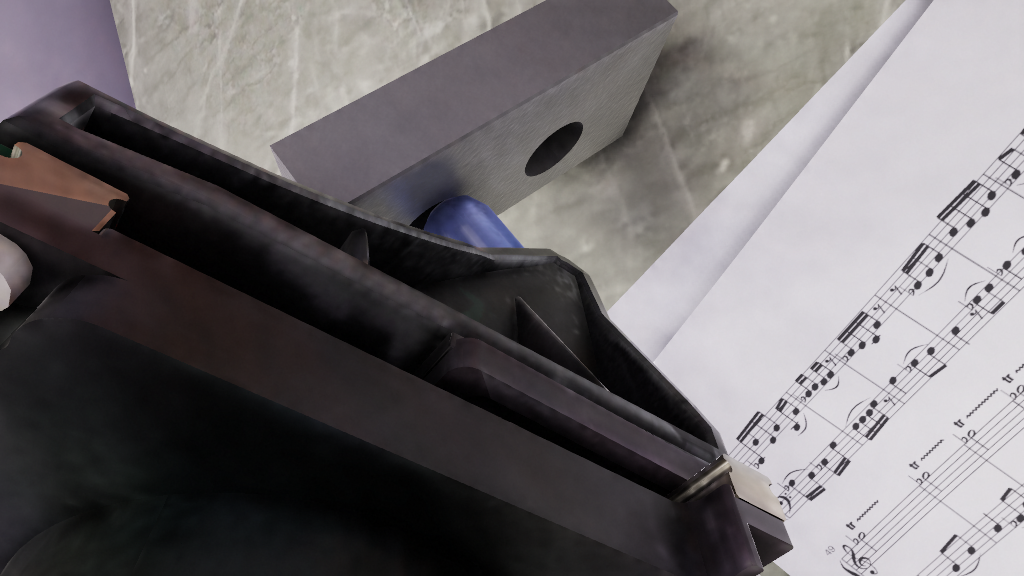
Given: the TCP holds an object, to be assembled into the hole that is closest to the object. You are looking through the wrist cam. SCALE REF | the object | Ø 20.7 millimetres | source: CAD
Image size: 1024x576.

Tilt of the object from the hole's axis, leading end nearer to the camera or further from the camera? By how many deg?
2.9° further
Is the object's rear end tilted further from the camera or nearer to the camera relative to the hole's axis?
Nearer
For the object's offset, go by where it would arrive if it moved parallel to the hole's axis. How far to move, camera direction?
4.7 mm away from the camera.
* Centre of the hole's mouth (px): (432, 225)
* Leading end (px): (443, 211)
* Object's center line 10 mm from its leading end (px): (464, 237)
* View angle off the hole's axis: 68.3°
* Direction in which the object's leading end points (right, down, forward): [-0.62, -0.74, 0.28]
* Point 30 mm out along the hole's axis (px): (496, 307)
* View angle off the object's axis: 65.0°
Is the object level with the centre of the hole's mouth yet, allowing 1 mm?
Yes
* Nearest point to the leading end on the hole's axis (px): (433, 227)
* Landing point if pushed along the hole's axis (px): (442, 209)
